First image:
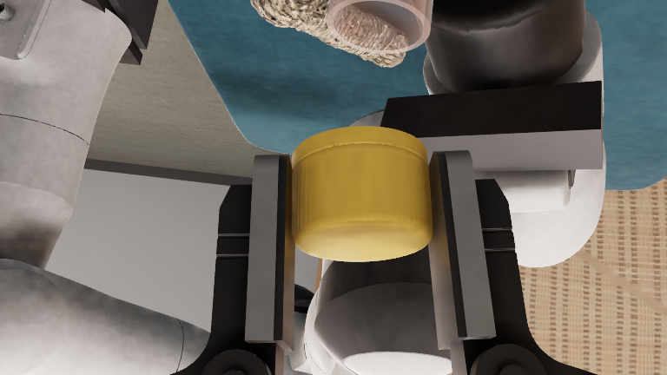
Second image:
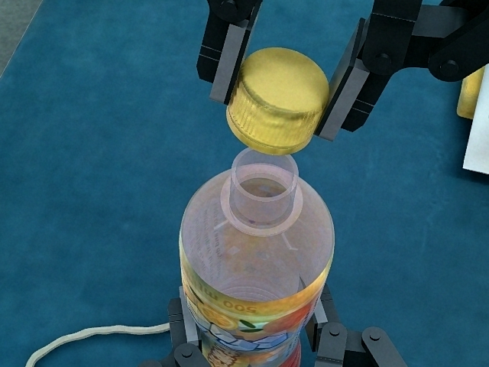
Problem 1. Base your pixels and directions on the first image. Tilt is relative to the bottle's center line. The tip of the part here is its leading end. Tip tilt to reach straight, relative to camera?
8.1° toward the camera.

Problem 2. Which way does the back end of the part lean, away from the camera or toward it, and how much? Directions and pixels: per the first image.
Toward the camera, 8.1 degrees.

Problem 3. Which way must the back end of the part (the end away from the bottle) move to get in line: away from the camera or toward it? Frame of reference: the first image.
Away from the camera

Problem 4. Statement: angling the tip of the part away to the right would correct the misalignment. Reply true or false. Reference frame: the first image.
true

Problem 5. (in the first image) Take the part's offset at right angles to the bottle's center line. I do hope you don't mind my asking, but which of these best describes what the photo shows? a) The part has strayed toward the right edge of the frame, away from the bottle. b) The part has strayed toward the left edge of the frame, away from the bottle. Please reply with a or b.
b

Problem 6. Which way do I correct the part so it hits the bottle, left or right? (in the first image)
right

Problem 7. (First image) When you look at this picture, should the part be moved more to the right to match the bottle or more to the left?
right
